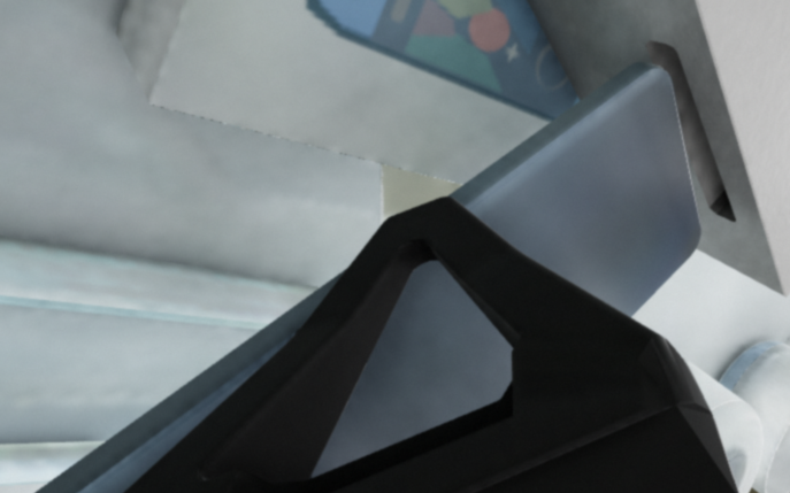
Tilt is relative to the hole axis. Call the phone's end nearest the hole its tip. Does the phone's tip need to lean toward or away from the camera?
It needs to lean toward the camera.

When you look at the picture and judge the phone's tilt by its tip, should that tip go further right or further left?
The tip should go further left.
